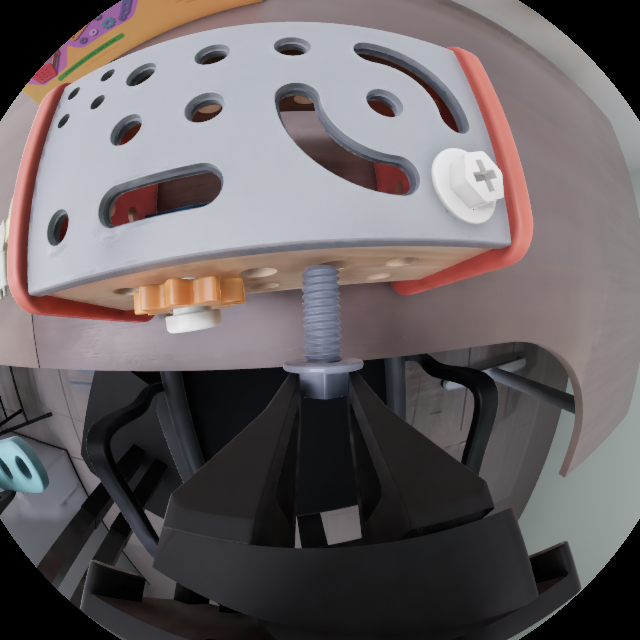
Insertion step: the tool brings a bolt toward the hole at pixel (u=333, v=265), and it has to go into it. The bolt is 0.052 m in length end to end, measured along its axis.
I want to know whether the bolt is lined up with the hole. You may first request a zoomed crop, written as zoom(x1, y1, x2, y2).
zoom(230, 210, 430, 410)
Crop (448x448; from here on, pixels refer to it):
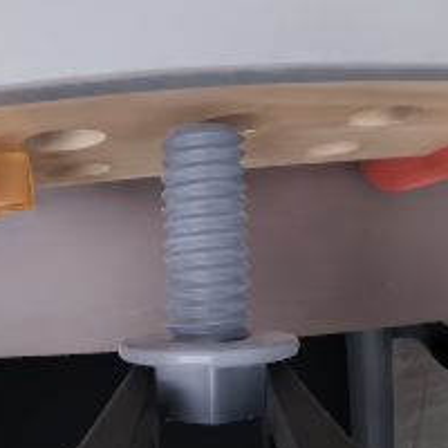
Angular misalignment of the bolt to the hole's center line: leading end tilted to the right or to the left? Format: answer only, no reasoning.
Right
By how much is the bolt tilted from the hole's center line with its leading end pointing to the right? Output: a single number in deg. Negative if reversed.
5
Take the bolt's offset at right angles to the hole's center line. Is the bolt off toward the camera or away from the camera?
toward the camera
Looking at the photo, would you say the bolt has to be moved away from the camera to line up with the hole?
Yes
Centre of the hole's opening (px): (232, 124)
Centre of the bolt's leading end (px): (204, 131)
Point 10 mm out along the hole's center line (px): (238, 171)
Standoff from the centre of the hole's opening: 0.0033 m
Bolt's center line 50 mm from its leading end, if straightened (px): (235, 397)
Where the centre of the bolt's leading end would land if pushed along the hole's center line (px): (202, 114)
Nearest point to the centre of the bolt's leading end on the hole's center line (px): (234, 140)
